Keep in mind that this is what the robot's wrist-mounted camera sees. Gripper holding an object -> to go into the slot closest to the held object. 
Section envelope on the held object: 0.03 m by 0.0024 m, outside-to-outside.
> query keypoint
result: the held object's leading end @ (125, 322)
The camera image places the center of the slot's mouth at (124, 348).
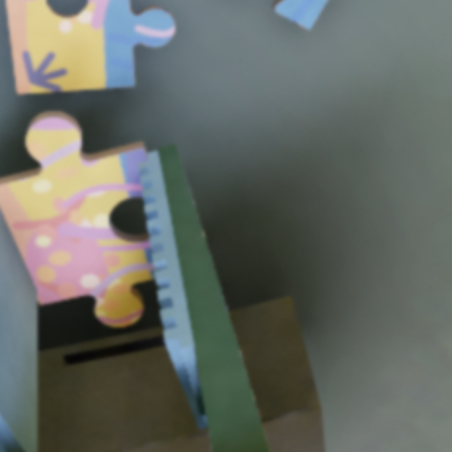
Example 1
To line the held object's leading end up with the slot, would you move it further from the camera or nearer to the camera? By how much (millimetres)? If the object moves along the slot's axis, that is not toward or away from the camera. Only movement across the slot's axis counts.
further, 9.8 mm

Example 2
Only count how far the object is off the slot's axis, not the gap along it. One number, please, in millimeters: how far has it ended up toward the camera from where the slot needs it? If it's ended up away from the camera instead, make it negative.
+9.8 mm

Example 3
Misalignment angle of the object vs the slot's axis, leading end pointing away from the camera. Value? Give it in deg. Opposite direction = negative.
-12.9

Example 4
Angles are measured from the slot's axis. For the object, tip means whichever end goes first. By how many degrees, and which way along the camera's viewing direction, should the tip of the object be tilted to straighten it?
12.9° away from the camera

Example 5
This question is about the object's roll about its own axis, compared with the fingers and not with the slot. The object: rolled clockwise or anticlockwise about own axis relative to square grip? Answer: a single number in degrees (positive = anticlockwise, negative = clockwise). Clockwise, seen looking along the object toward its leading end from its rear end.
-1.1

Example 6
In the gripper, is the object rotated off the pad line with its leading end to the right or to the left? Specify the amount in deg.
0.0 degrees

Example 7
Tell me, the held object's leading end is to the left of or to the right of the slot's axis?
right

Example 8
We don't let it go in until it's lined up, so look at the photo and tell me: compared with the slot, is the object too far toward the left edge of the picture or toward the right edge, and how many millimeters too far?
Toward the right edge, 2.6 mm
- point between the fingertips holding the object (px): (87, 222)
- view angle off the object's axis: 48.6 degrees
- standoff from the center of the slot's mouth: 23.4 mm
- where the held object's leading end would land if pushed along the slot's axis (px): (149, 375)
